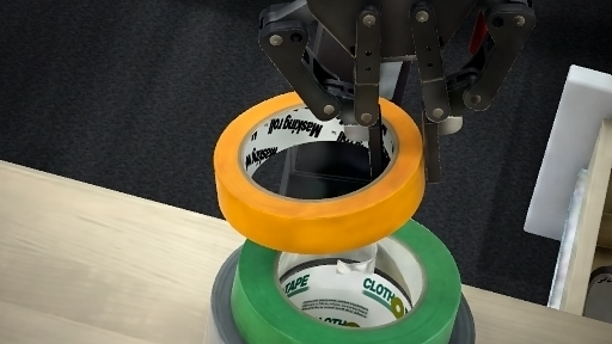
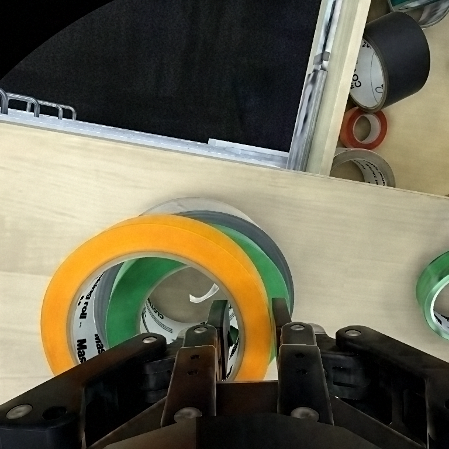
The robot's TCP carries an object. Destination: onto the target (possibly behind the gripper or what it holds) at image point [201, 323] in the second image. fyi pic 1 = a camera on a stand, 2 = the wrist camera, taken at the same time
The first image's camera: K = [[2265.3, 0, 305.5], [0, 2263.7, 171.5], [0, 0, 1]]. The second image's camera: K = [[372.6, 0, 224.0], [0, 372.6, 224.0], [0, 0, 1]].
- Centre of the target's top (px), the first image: (350, 274)
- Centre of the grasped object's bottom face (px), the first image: (321, 187)
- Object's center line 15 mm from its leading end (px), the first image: (319, 164)
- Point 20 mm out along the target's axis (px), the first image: (357, 246)
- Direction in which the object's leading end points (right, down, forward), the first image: [0.08, 0.78, 0.62]
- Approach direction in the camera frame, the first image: [-0.15, 0.74, 0.65]
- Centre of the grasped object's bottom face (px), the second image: (165, 315)
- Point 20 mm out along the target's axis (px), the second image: (205, 341)
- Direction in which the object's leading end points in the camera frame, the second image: [0.06, -0.21, 0.98]
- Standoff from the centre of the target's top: 33.8 mm
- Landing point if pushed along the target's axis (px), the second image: (165, 288)
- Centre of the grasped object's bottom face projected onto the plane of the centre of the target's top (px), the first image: (311, 235)
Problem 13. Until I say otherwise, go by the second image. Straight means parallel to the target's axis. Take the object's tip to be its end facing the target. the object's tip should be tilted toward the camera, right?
yes
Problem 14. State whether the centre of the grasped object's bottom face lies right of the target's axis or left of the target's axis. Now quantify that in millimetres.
19.2 mm left
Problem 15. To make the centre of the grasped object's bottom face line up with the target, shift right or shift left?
Right
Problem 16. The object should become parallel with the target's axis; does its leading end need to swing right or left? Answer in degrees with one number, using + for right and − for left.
-13
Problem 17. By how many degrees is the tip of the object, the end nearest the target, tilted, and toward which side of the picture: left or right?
13° to the right
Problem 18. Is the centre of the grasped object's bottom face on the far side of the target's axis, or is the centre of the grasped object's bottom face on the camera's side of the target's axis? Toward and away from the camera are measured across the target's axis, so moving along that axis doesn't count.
Camera's side
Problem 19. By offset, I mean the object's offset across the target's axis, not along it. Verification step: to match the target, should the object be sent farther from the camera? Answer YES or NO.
YES
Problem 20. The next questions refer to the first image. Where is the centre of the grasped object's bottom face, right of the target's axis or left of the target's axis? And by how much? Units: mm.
24.2 mm left
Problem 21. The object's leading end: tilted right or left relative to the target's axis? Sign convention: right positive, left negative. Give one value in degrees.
13
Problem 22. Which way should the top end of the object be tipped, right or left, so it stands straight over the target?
It should be tipped right.
